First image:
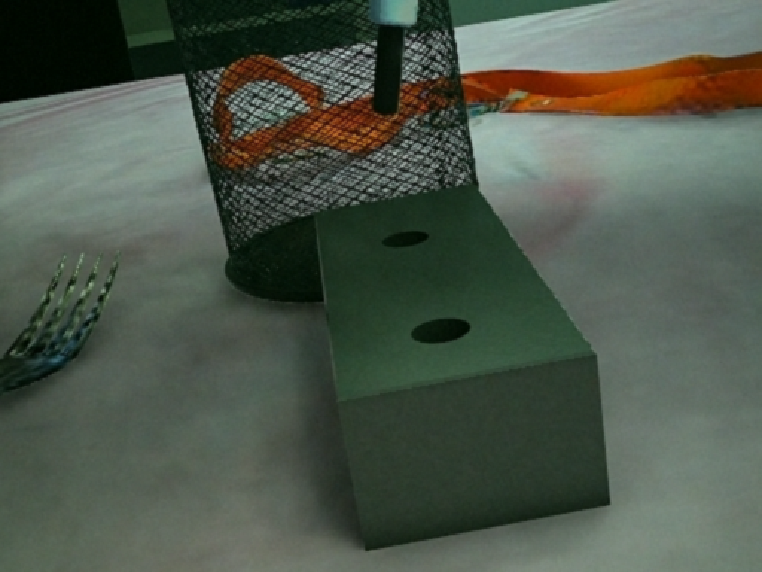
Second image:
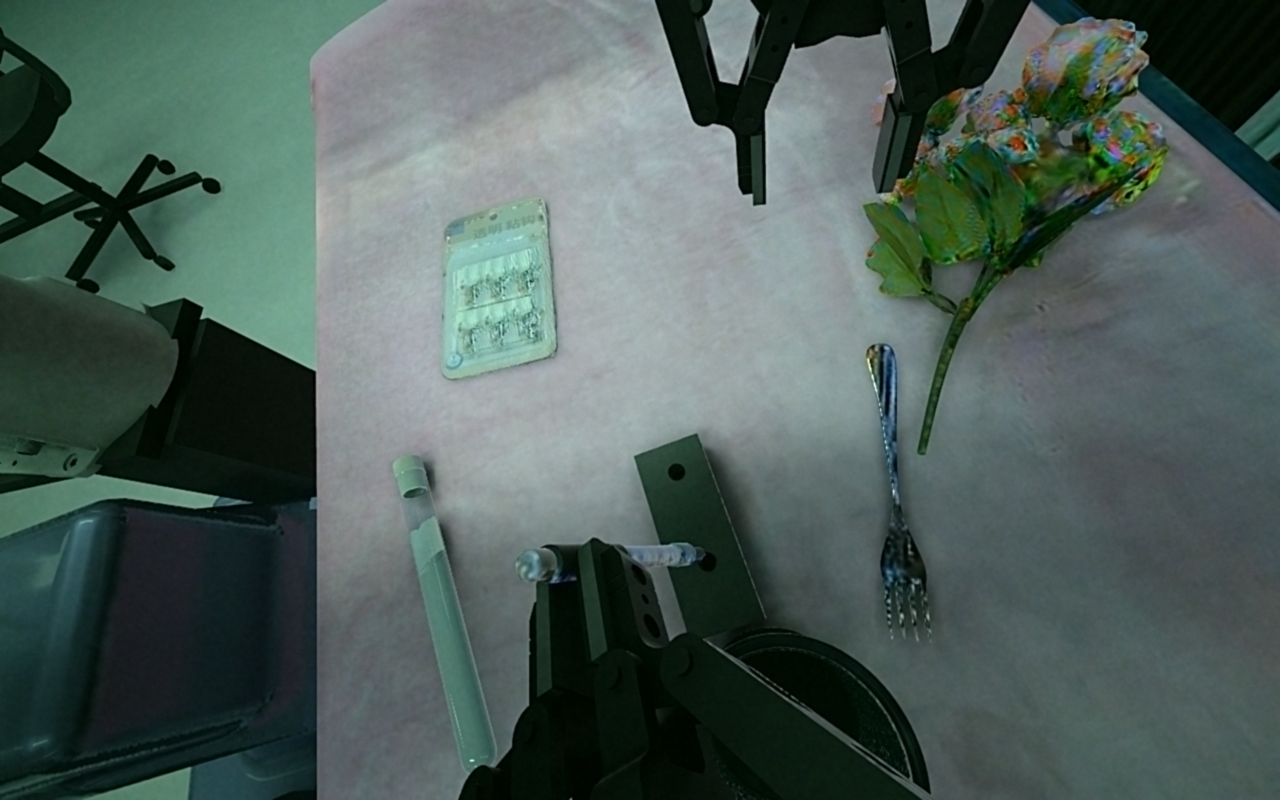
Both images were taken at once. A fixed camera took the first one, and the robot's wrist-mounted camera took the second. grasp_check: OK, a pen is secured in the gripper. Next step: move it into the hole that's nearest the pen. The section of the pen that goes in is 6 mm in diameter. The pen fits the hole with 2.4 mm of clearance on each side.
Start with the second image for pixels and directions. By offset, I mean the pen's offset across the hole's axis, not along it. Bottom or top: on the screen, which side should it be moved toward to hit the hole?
bottom
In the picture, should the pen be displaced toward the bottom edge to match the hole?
Yes
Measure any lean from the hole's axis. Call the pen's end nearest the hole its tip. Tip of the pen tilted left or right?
Right
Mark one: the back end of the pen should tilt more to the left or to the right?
right
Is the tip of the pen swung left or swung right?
It's swung right.
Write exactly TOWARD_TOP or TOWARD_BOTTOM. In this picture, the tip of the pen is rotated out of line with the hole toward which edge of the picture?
TOWARD_TOP
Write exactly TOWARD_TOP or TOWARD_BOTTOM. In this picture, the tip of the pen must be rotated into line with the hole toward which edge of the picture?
TOWARD_BOTTOM
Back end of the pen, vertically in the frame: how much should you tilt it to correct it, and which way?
5°, up
